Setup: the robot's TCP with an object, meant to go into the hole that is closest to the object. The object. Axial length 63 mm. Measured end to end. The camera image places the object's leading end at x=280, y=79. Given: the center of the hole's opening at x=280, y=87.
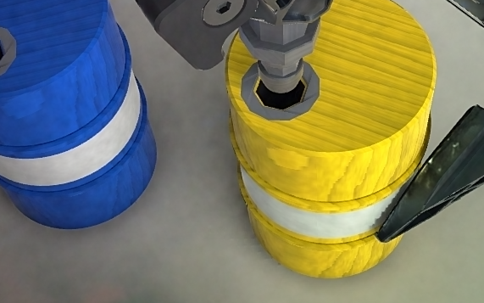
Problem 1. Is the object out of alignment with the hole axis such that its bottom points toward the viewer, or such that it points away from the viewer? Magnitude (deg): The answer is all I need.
toward, 1°
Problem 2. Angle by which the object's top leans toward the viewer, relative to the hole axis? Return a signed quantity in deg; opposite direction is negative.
-1
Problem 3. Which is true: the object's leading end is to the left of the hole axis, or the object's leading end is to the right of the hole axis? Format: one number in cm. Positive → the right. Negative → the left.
0.04
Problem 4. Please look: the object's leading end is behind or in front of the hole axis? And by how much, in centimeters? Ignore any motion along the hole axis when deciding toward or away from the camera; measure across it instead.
in front, 0.18 cm
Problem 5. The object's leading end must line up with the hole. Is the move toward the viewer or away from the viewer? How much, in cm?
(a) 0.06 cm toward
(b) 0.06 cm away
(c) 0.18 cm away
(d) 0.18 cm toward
c
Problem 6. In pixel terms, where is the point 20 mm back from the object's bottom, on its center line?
x=279, y=31
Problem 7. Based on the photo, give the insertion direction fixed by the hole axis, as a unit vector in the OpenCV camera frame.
[0.05, 0.49, 0.87]
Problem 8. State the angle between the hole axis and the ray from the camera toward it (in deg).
35°
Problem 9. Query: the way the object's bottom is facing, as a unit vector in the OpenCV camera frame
[0.01, 0.51, 0.86]
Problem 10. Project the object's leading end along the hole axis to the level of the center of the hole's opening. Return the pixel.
x=281, y=92
